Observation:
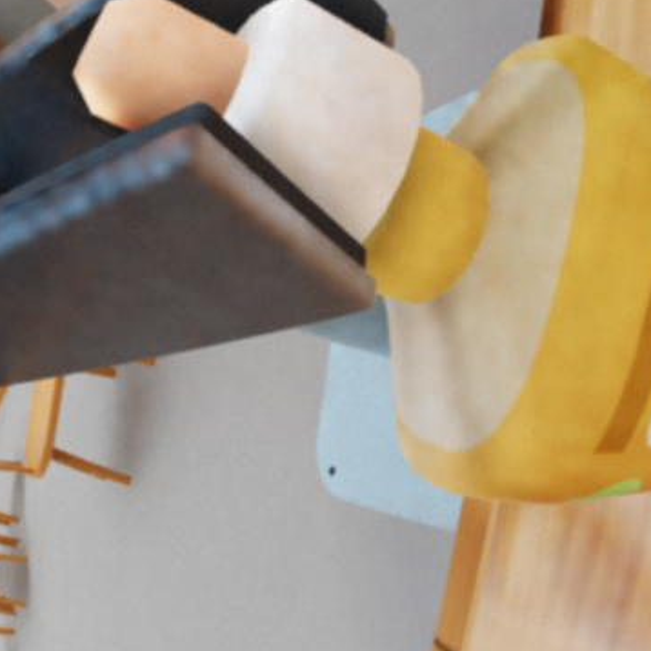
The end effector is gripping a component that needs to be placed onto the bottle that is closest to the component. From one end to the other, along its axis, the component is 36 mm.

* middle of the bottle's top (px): [347, 189]
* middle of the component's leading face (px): [346, 163]
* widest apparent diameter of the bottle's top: 181 px
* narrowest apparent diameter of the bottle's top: 89 px
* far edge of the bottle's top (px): [311, 173]
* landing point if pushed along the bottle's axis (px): [370, 173]
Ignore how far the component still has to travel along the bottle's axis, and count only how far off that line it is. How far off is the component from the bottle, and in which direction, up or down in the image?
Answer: 3 mm up
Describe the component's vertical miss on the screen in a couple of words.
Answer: Too far up
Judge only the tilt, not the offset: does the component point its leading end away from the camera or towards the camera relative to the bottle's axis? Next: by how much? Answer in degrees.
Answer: 5° towards
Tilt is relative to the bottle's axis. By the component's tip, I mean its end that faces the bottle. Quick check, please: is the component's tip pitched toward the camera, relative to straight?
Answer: Yes
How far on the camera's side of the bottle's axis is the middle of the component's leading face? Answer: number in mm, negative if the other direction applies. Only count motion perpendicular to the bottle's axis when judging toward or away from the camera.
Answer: 4
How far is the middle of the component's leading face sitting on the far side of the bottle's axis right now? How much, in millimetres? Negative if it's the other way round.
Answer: -4
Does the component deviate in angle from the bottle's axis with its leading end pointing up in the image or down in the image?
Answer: down
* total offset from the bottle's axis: 5 mm
